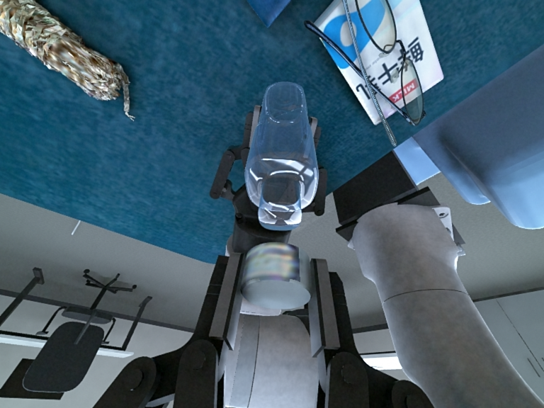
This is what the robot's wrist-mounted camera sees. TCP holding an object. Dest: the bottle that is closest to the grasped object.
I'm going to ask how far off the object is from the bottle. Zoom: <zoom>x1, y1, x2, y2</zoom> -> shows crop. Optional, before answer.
<zoom>190, 150, 360, 320</zoom>
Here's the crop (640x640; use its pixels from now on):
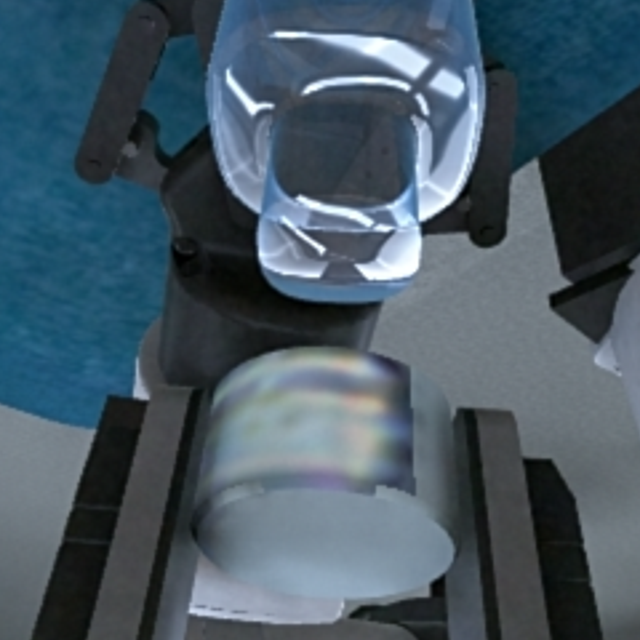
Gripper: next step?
Swing the object's tail end 3 degrees further from the camera, pivoting on its leading end. Shift the object 6.8 mm nearer to the camera. Then slide it straight on.
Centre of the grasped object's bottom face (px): (331, 418)
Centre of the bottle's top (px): (338, 254)
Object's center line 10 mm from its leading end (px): (328, 487)
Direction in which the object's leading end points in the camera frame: [0.06, -0.69, 0.72]
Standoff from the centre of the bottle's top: 24.3 mm
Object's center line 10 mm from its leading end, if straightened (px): (327, 489)
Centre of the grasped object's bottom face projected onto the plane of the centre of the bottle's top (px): (337, 280)
